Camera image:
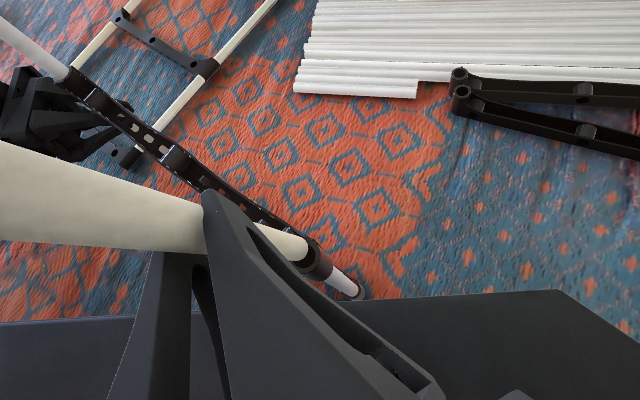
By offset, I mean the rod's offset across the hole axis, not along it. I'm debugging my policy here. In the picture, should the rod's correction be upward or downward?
Downward

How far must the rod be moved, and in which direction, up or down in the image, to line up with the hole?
3.4 mm down

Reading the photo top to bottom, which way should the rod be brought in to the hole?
Toward the bottom

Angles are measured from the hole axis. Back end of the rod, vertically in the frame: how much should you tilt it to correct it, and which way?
10°, up

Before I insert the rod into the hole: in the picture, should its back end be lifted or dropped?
Lifted

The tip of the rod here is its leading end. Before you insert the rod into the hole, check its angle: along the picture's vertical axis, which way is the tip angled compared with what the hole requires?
Up

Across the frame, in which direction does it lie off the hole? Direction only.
left
